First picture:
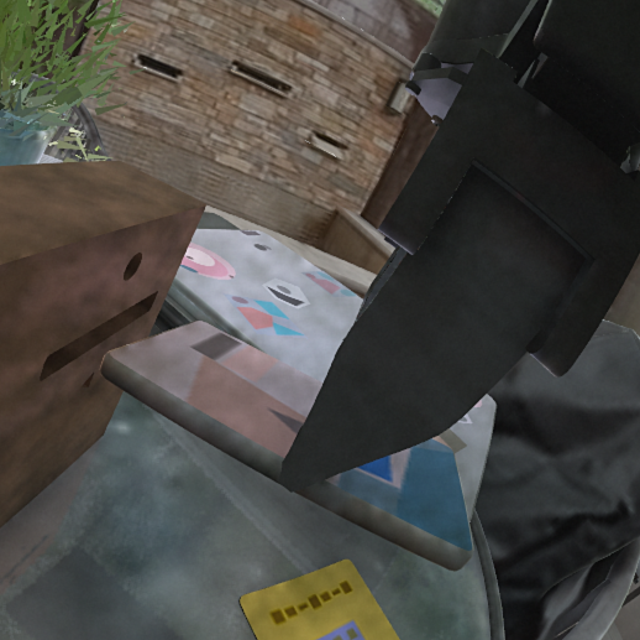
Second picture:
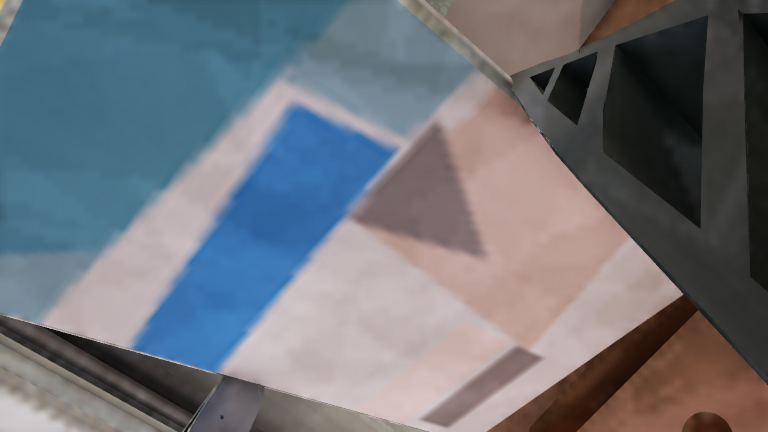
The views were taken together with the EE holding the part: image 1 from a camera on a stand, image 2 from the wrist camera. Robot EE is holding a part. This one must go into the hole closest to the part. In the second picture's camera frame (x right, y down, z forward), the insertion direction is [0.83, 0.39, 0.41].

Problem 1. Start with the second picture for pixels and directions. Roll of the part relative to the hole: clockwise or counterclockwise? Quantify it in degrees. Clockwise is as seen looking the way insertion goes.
clockwise, 8°
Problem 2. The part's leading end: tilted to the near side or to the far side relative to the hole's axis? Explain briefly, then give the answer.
If it were straight, the part would be seen about 43° from end-on
It's seen about 34° from end-on
Its tail end leans 43 - 34 = 9° to the near side, so its leading end points to the far side
Answer: far side
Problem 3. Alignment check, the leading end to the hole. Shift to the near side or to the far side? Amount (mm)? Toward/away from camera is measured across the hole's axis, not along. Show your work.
The second picture: leading end at (574, 355), hole at (631, 347)
The first picture: leading end at (155, 340), hole at (108, 329)
Let g be the gap along the axis, d the offset away from the second picture's camera, and s the offset downward in the second picture
s ≈ 6.2 mm
In the second picture it looks 9.0 mm out along the axis: 0.63 g + 0.78 d - 0.03 s = 9.0
In the first picture it looks 14.6 mm out along the axis: 0.95 g + 0.27 d + 0.16 s = 14.6
Solving: g = 14.2 mm, d = 0.3 mm
Answer: near side, 0.3 mm
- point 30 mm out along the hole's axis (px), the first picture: (186, 380)
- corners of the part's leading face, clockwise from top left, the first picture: (101, 351), (198, 318), (192, 333), (94, 371)
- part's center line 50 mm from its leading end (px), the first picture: (294, 417)
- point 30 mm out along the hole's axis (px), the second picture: (532, 302)
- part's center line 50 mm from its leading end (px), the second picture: (400, 269)
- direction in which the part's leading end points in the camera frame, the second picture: [0.73, 0.41, 0.54]
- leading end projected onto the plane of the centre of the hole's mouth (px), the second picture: (619, 374)
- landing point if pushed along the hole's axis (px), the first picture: (119, 317)
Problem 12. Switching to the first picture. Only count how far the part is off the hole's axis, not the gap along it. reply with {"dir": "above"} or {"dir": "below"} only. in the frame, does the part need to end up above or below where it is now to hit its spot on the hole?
{"dir": "below"}
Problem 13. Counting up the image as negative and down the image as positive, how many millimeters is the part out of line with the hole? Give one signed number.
-5.1 mm
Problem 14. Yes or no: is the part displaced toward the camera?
No
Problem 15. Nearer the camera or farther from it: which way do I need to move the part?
Nearer the camera.
